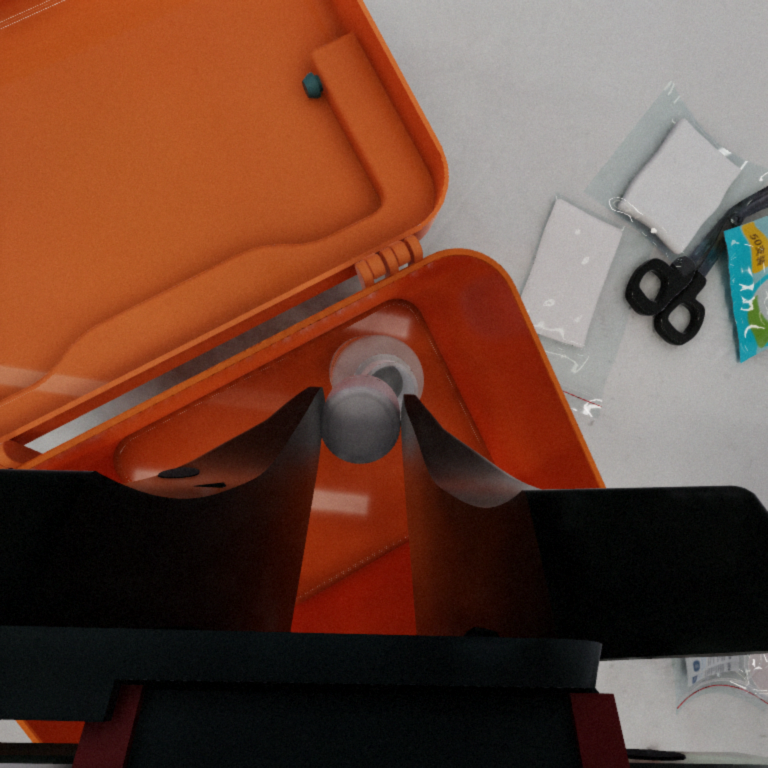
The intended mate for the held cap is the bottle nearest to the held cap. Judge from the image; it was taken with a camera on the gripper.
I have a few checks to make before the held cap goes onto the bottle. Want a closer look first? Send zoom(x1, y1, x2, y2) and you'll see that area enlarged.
zoom(270, 310, 450, 490)
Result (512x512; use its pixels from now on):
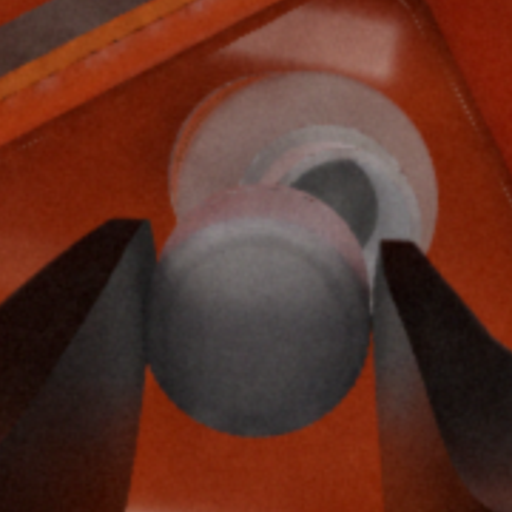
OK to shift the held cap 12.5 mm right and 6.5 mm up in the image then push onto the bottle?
Not yet. Tilt the held cap's back end 8 deg right and 5 deg up in the image, pivoting on its leading end. Then make that move, and slide it straight on.
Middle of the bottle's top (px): (343, 228)
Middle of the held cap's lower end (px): (262, 287)
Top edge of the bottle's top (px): (343, 146)
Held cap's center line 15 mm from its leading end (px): (257, 319)
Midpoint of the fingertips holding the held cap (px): (258, 212)
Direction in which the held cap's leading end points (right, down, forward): [-0.01, -0.19, 0.98]
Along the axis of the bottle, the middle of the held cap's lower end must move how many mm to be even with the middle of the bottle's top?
Hard to tell from nearly end-on: about 5 to 24 mm. A side view would settle it.
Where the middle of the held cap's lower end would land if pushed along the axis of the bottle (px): (255, 275)
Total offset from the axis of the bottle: 14.1 mm
